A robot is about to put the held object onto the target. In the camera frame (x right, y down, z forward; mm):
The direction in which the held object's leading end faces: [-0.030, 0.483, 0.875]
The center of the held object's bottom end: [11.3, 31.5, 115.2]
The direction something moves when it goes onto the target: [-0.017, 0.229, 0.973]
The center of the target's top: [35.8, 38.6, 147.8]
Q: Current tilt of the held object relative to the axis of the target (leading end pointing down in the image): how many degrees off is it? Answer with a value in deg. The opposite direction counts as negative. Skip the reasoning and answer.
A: +16
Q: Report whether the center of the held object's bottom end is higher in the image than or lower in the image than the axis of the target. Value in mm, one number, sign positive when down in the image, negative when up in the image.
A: +0.6
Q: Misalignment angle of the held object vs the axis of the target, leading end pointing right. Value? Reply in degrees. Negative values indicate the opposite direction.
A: -1
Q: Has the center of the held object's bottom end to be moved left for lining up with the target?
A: No
